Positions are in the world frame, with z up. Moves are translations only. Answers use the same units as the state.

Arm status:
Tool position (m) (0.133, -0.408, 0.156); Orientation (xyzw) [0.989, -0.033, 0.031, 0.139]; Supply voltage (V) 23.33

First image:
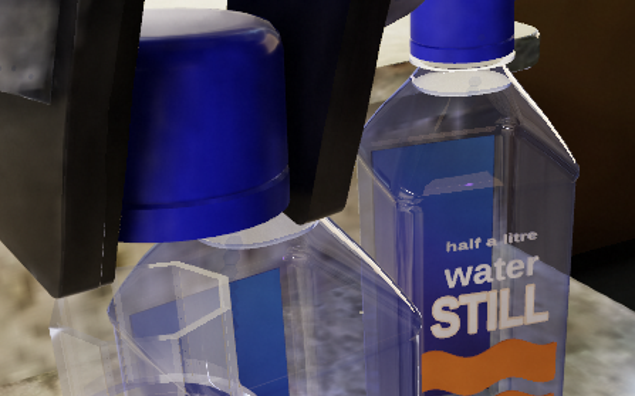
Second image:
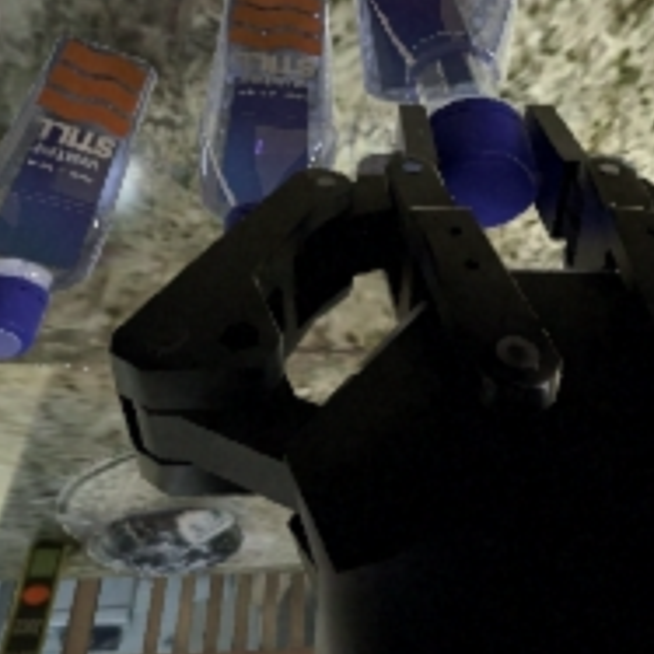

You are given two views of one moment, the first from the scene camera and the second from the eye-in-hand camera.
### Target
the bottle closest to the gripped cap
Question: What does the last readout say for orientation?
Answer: [0.989, -0.033, 0.031, 0.139]
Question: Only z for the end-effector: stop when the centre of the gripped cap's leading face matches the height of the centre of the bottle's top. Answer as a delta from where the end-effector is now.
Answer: (0.000, 0.000, -0.016)
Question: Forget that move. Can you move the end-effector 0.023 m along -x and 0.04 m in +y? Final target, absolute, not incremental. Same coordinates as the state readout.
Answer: (0.110, -0.368, 0.156)
